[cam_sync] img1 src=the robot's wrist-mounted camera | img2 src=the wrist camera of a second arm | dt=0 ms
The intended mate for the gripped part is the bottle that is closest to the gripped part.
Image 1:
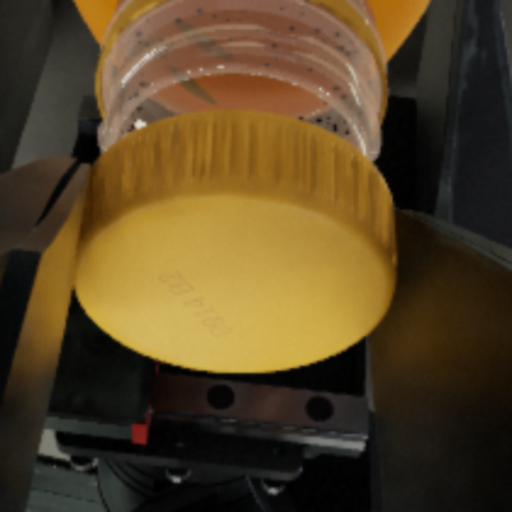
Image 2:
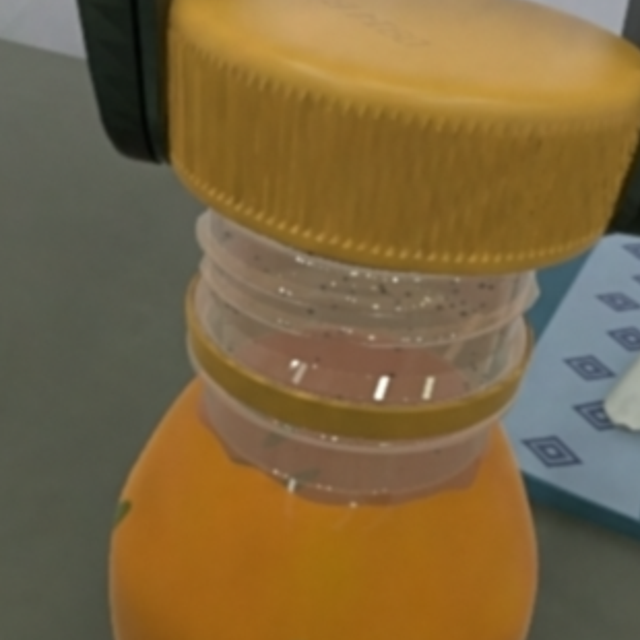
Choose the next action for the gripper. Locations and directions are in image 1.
Move the gripped part 5.2 mm closer to the camera. Then push it straight on.
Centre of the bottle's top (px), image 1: (237, 165)
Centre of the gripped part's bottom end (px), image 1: (236, 219)
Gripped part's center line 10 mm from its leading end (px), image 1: (233, 282)
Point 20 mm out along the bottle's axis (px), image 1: (230, 293)
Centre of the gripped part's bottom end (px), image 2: (391, 171)
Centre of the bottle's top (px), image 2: (378, 200)
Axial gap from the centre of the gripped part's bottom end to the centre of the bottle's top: 4.6 mm
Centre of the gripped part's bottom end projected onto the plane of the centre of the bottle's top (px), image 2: (384, 221)
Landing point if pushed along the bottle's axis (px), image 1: (237, 192)
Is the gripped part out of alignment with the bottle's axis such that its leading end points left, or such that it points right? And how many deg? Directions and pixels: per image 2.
Left, 1 deg
